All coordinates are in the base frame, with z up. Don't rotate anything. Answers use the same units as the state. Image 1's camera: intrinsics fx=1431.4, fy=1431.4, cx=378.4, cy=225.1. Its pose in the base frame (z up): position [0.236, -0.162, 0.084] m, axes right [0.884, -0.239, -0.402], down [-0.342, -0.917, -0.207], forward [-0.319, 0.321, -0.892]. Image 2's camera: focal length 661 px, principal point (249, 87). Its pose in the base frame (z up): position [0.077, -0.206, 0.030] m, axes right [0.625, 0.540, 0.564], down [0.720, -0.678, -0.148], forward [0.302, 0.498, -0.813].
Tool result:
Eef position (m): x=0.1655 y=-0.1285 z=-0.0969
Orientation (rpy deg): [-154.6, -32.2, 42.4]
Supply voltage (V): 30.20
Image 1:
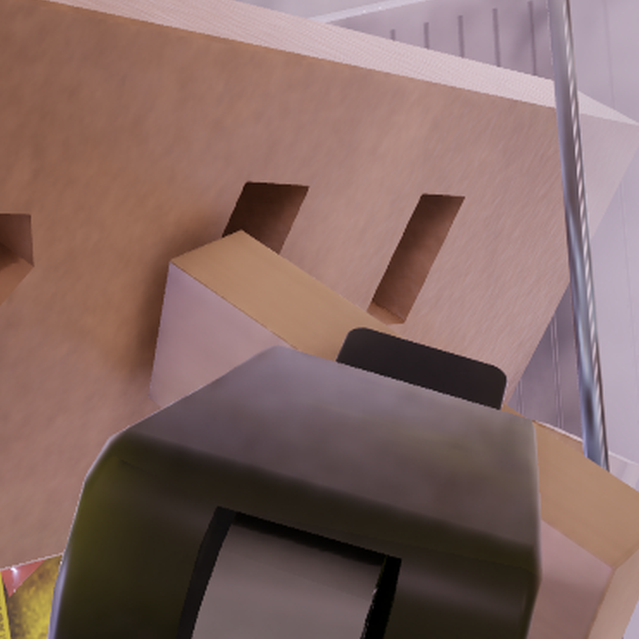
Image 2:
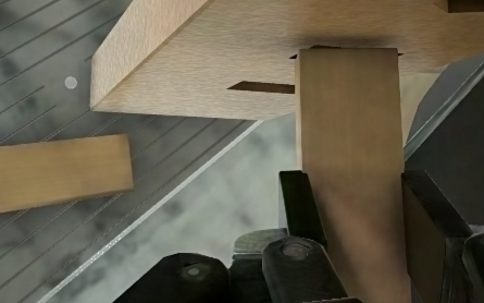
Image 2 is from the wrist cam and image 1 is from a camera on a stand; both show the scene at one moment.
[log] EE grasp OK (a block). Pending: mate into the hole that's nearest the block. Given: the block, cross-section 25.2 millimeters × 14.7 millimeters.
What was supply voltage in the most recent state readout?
30.20 V
